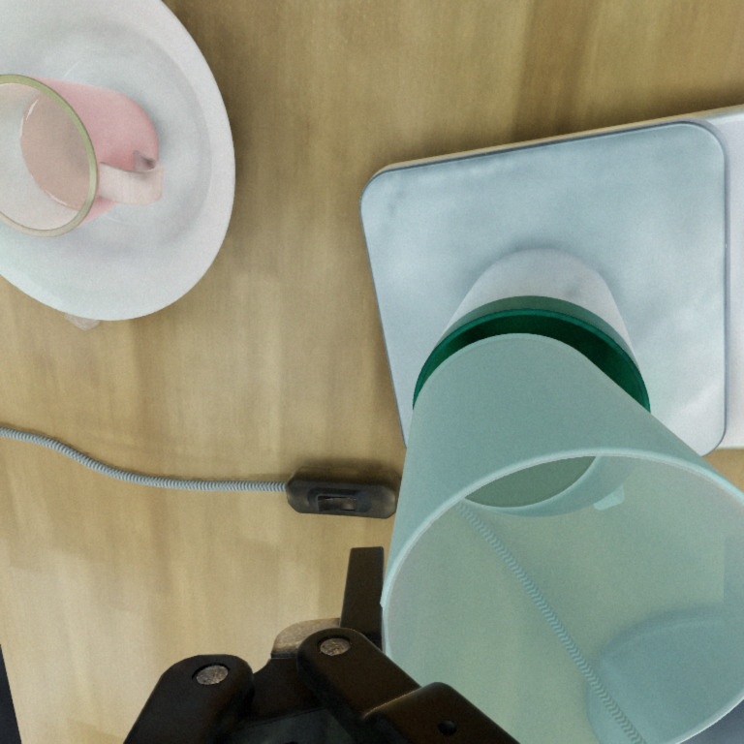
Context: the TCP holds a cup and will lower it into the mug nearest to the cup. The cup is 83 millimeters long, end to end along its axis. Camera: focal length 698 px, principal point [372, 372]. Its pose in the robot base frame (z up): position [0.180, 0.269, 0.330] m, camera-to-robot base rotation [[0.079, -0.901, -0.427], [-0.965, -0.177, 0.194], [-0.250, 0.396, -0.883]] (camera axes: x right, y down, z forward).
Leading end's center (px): [510, 424]
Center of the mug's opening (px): [526, 420]
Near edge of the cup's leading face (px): [522, 331]
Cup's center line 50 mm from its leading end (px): [545, 525]
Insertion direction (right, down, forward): [0.25, -0.40, 0.88]
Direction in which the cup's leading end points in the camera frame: [0.02, -0.39, 0.92]
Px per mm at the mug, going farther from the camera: 2.8
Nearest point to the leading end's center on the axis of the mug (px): [523, 446]
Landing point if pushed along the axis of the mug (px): [514, 399]
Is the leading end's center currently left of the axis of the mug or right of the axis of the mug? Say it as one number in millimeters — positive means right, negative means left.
-4.5
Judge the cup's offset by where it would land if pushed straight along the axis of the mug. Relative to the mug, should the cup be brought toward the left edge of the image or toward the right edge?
It should be brought toward the right edge.
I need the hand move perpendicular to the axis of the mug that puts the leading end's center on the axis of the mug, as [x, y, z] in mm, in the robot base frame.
[-6.5, -4.8, 0.0]
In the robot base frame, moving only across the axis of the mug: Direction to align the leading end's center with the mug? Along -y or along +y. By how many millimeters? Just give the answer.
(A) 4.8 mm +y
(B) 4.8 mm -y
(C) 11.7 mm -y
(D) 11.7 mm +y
B
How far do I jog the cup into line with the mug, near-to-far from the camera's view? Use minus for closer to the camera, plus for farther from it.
+6.7 mm
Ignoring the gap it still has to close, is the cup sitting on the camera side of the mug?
Yes
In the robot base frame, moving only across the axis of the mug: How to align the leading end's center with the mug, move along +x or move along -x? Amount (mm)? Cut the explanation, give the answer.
-x, 6.5 mm
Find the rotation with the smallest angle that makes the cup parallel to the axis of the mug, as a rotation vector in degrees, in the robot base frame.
[-13, -2, 0]
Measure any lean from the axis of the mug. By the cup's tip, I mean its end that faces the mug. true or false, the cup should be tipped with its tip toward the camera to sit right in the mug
true
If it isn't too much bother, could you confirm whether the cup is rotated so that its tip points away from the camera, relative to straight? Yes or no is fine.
Yes
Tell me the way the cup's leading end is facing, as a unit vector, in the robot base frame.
[-0.04, 0.22, -0.97]
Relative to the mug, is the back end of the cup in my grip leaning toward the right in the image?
Yes
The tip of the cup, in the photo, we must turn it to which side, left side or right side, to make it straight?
right
